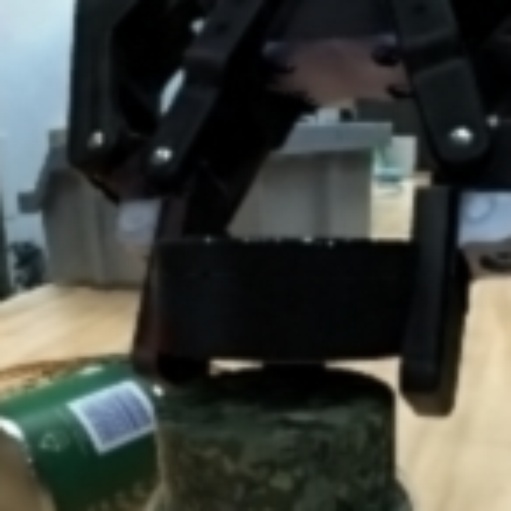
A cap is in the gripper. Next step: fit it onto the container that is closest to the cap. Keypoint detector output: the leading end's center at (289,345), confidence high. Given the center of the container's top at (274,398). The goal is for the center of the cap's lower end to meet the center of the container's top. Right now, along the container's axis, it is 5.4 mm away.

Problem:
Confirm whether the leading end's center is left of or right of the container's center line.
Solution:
Right
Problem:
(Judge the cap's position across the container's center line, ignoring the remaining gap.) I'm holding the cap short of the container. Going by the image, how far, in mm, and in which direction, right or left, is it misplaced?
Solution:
3 mm, right
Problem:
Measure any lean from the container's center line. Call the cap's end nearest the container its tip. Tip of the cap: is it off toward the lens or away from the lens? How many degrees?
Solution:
Toward the lens, 8°
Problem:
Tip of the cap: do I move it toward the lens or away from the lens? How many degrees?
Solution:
Away from the lens, 8°
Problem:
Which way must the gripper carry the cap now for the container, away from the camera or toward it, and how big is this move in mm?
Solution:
Toward the camera, 14 mm.
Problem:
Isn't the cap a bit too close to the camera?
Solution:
No
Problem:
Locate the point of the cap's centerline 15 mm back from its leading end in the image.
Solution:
(289,263)
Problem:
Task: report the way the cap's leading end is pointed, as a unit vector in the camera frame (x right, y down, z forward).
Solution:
[-0.01, 0.98, 0.22]
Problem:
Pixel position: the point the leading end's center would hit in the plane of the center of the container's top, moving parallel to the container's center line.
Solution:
(290,373)
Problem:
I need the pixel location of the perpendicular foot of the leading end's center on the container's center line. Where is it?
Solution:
(272,367)
